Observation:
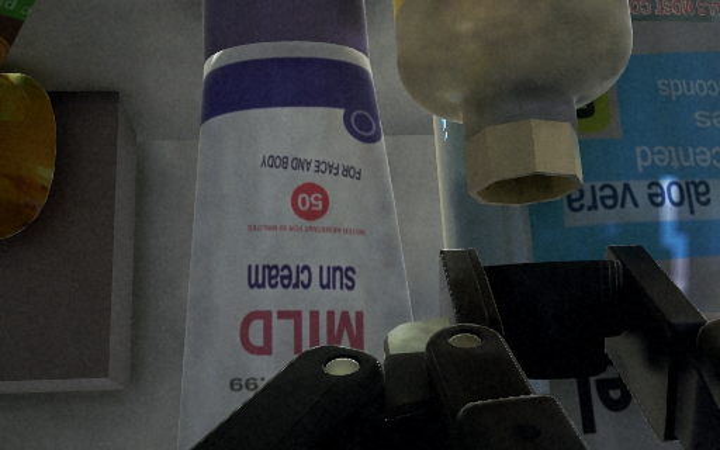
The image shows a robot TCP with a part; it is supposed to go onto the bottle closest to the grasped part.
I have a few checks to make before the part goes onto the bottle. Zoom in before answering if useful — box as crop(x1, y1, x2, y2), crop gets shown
crop(370, 50, 720, 400)
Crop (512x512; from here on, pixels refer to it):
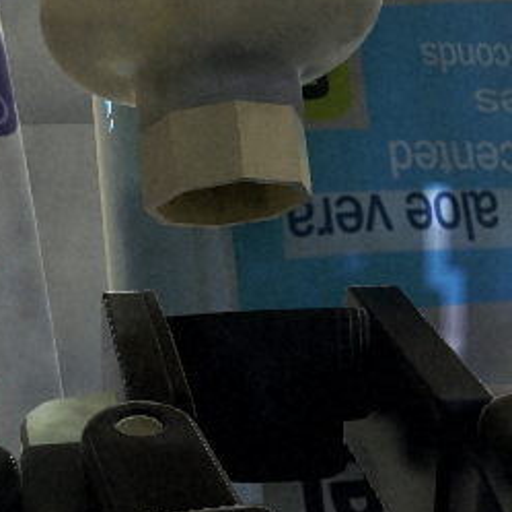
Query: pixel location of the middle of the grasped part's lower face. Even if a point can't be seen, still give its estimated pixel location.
[257, 314]
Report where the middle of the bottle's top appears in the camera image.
[228, 204]
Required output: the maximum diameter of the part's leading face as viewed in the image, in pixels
217
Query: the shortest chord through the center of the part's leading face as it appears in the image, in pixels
8
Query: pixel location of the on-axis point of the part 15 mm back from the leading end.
[264, 431]
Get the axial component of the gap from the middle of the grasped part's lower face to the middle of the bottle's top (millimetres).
14.6
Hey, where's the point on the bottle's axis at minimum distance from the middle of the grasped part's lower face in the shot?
[240, 313]
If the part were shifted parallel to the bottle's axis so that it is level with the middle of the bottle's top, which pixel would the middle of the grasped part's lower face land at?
[245, 205]
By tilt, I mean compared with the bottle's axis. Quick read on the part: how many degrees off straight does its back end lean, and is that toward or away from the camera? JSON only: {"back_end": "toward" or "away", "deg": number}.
{"back_end": "away", "deg": 9}
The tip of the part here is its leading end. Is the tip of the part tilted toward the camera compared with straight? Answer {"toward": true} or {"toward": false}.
{"toward": true}
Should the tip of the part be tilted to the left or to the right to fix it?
The tip should be tilted to the left.
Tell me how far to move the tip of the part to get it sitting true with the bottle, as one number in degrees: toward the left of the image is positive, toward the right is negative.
3°
